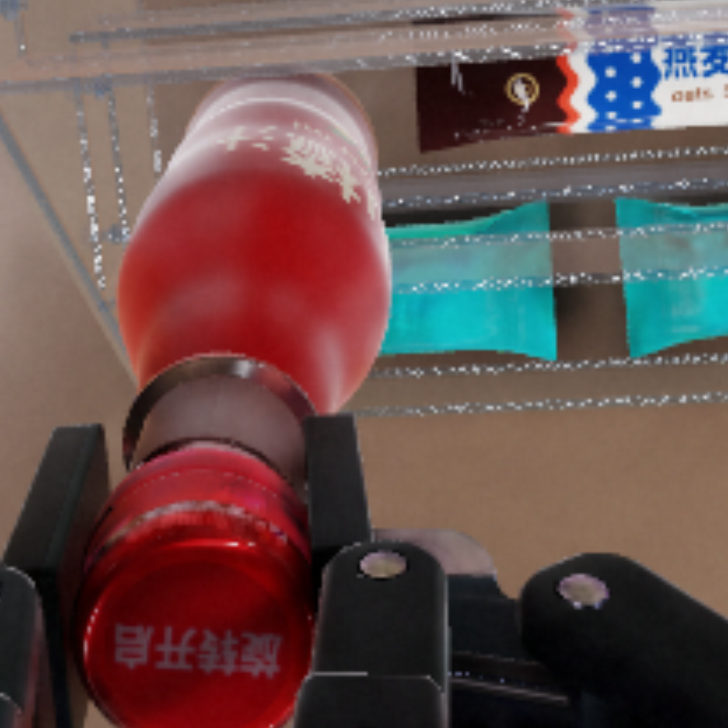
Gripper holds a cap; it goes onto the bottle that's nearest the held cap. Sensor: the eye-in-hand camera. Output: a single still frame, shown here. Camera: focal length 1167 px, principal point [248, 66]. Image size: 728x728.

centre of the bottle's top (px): [209, 521]
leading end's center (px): [204, 554]
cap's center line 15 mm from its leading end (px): [199, 626]
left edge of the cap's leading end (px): [91, 534]
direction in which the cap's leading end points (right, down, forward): [0.00, -0.11, 0.99]
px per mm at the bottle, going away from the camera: 7.1
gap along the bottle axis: 4.4 mm
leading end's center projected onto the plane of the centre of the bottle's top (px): [208, 534]
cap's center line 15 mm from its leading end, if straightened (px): [188, 636]
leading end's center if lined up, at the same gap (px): [205, 542]
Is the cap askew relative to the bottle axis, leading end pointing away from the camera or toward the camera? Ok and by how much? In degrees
away, 5 deg
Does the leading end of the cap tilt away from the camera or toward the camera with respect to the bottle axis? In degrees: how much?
away, 5 deg
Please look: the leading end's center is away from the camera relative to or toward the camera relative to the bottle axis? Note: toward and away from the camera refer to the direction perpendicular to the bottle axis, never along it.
away
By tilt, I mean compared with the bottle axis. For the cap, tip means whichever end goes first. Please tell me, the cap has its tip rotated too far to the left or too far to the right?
Too far to the left.
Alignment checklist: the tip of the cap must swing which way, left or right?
right
